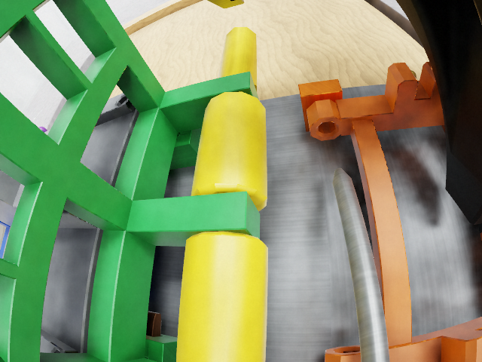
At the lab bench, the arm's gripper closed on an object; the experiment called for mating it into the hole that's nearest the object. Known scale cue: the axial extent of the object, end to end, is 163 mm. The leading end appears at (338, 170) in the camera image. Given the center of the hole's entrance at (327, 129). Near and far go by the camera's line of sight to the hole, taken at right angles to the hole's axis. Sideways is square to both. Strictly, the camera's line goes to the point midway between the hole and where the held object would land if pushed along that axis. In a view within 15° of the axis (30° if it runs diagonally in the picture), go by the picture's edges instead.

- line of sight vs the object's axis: 47°
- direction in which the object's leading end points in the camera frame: [0.06, -0.73, 0.68]
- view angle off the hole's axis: 51°
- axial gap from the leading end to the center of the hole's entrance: 19.6 mm
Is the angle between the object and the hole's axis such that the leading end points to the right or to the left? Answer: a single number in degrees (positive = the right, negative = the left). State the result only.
-5
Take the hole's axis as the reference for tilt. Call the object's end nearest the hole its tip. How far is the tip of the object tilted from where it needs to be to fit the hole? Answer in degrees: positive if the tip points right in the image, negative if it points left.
-5°
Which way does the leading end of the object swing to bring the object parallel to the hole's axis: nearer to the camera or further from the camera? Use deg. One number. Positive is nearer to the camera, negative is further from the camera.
14
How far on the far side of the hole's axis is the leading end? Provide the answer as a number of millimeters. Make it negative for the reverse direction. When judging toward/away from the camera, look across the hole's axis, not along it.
-3.4
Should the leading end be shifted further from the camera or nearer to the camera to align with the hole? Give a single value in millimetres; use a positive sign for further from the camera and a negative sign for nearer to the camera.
3.4
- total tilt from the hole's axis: 15°
